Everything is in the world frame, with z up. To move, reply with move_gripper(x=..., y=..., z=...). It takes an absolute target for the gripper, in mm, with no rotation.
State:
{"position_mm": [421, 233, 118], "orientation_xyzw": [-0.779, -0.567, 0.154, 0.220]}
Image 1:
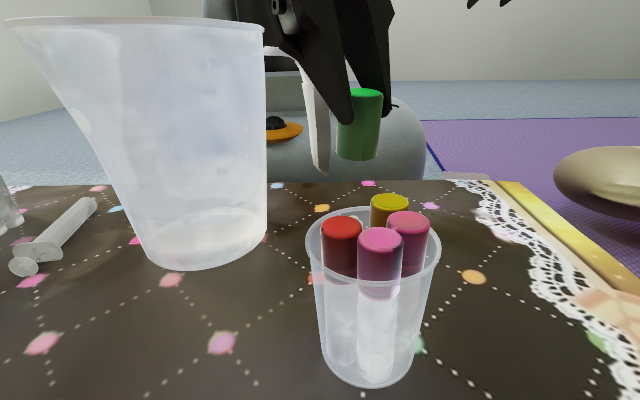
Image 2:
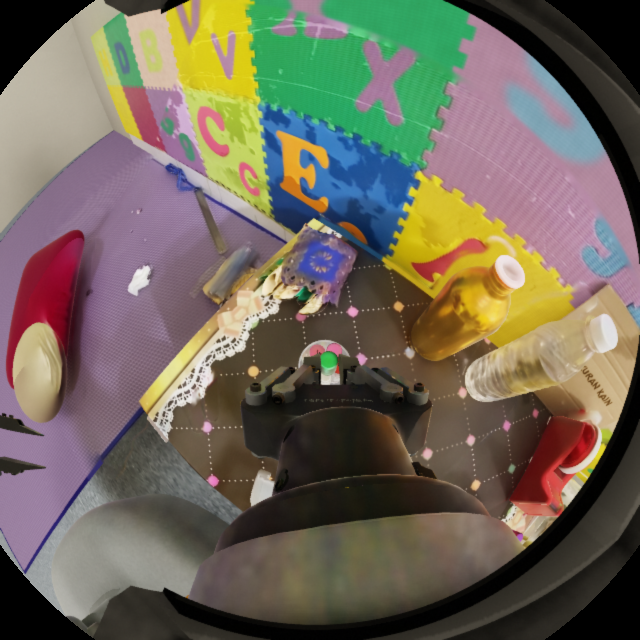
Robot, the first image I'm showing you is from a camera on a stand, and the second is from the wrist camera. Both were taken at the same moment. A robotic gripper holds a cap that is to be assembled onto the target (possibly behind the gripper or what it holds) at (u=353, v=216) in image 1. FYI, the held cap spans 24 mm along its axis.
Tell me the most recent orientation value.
[-0.779, -0.567, 0.154, 0.220]
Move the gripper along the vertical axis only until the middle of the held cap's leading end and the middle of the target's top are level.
move_gripper(x=421, y=233, z=87)
